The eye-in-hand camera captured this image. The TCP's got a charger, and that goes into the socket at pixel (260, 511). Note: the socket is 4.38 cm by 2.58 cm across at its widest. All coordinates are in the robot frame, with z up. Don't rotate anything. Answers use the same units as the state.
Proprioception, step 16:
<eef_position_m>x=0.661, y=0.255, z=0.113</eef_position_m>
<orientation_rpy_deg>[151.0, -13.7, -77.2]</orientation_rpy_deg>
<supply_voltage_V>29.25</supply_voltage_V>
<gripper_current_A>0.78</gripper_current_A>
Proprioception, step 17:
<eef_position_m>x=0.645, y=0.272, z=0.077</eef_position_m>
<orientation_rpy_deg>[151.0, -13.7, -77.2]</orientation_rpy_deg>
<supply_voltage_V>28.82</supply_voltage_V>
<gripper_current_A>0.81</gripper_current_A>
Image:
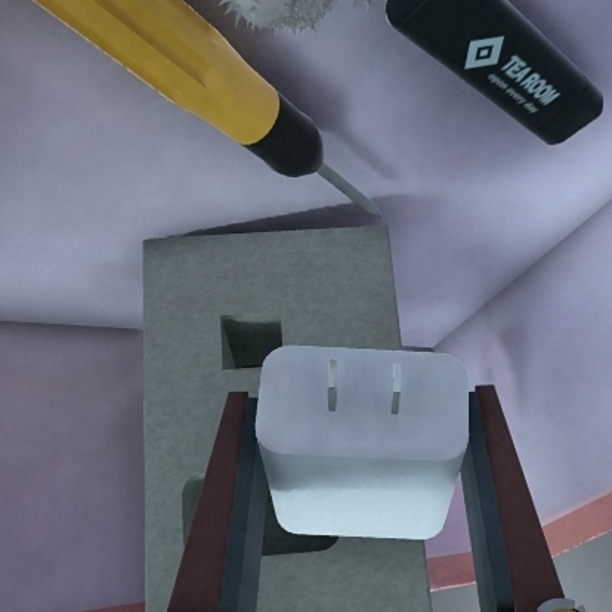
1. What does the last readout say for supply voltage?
28.82 V

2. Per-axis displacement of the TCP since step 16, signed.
x=-0.016, y=0.017, z=-0.036
